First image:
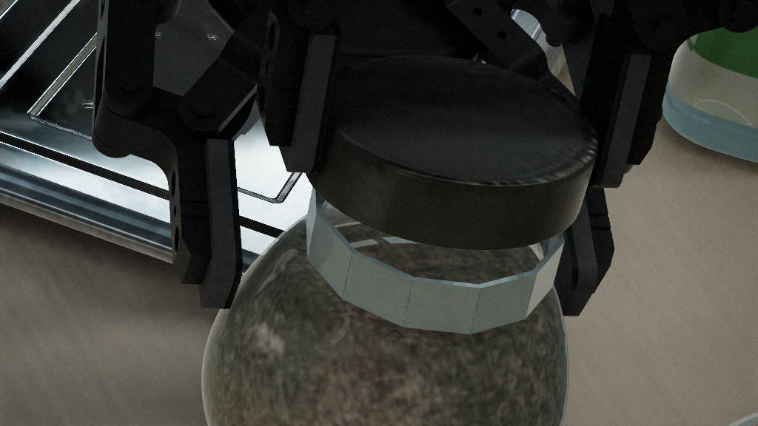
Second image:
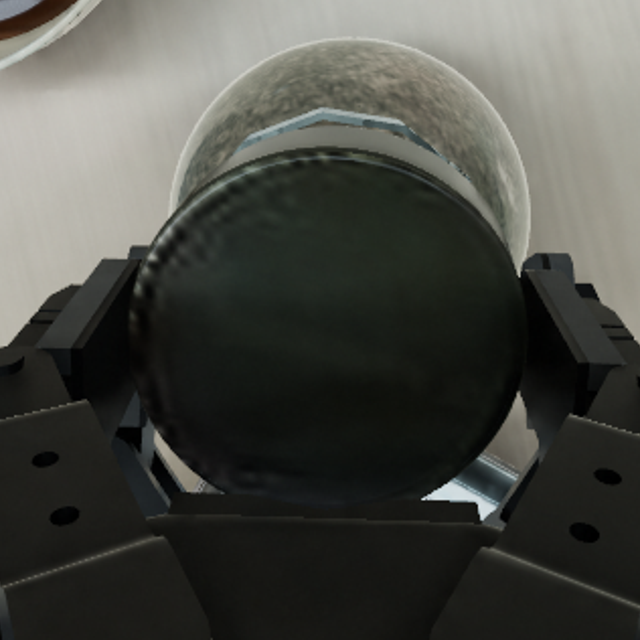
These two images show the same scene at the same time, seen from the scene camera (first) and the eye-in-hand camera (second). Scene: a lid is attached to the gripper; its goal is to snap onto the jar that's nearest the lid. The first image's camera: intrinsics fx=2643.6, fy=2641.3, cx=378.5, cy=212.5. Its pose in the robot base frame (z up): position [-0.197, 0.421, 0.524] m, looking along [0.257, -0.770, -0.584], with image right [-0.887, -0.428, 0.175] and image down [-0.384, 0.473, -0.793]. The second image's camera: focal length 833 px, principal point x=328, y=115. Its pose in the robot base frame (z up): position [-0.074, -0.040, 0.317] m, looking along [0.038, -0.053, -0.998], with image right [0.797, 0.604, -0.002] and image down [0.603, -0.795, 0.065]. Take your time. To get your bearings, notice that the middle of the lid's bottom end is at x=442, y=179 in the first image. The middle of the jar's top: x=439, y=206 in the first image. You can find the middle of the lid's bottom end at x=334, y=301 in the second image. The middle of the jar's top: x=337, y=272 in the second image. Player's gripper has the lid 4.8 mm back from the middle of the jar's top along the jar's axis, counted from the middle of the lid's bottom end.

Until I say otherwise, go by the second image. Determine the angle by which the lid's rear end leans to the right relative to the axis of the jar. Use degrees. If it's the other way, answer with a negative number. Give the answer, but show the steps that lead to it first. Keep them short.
Leading end at x=334, y=301
10 mm back along its center line: x=334, y=325
If it were straight, that would be at x=335, y=318
The difference has a component of 0.7 px to the left
At about 5.74 px/mm, that's 0.7 / 5.74 = 0.1 mm
Its rear end leans asin(0.1 / 10) = 1° that way, so its leading end points to the right
Final answer: -1
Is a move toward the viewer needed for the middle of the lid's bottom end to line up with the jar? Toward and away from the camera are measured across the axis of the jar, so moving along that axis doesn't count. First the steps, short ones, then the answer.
The second image: leading end at x=334, y=301, jar at x=337, y=272
The first image: leading end at x=442, y=179, jar at x=439, y=206
Let g be the gap along the axis, d the offset away from the second image's camera, and s the offset to the right in the second image
s ≈ -0.7 mm
In the second image it looks 5.3 mm out along the axis: 0.25 g + 0.97 d + 0.01 s = 5.3
In the first image it looks 6.4 mm out along the axis: 0.82 g + 0.54 d - 0.22 s = 6.4
Solving: g = 4.8 mm, d = 4.2 mm
Final answer: Yes
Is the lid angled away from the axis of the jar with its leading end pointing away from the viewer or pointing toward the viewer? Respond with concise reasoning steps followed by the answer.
If it were straight, the lid would be seen about 16° from end-on
It's seen about 24° from end-on
Its rear end leans 24 - 16 = 8° away from the viewer, so its leading end points toward the viewer
Final answer: Toward
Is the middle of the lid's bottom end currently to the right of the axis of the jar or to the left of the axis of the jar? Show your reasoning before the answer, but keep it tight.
Leading end at x=334, y=301, jar at x=337, y=272
Gap along the axis ≈ 4.8 mm
Pushed straight on, it lands at x=334, y=294
Its miss has a component of 3.9 px to the left
Scale that way ≈ 5.21 px/mm
Offset = 3.9 / 5.21 = 0.7 mm
Final answer: Left
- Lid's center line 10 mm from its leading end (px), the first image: x=449, y=142
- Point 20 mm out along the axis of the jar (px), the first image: x=455, y=138
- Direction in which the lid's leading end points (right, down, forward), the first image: [-0.16, 0.87, 0.47]
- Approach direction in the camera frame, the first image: [-0.17, 0.79, 0.58]
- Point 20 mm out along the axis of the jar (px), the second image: x=338, y=303
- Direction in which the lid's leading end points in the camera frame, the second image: [0.01, -0.20, 0.98]
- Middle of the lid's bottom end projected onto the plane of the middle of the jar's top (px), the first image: x=438, y=195
